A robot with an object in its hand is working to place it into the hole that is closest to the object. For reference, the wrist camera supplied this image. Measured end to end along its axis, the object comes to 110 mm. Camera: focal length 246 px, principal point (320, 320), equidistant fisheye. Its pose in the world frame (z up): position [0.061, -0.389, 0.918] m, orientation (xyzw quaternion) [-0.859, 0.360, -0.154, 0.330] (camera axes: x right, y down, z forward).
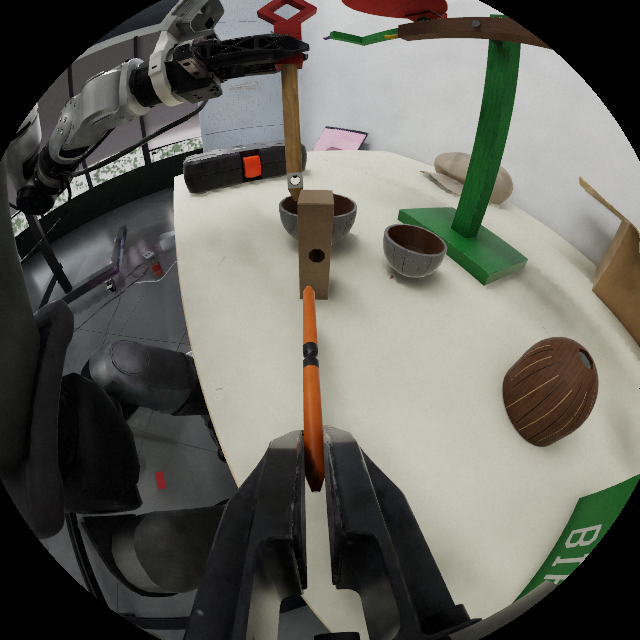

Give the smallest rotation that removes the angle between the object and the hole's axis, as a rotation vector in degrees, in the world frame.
[5, -5, -3]

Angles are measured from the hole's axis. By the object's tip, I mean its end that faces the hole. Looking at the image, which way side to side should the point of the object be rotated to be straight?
Right

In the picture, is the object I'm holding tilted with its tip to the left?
Yes

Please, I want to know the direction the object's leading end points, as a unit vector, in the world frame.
[0.68, 0.72, -0.12]

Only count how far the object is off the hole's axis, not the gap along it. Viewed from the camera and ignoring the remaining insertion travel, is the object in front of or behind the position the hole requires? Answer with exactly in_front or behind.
behind

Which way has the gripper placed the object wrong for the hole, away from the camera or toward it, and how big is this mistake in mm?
Away from the camera, 5.3 mm.

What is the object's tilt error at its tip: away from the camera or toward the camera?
The tip is off by 7° away from the camera.
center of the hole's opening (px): (316, 255)
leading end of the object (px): (308, 287)
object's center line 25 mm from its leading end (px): (309, 313)
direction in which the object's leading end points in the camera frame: [-0.05, -0.65, 0.76]
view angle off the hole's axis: 32°
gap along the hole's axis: 27.1 mm
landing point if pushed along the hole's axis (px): (310, 262)
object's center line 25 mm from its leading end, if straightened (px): (306, 318)
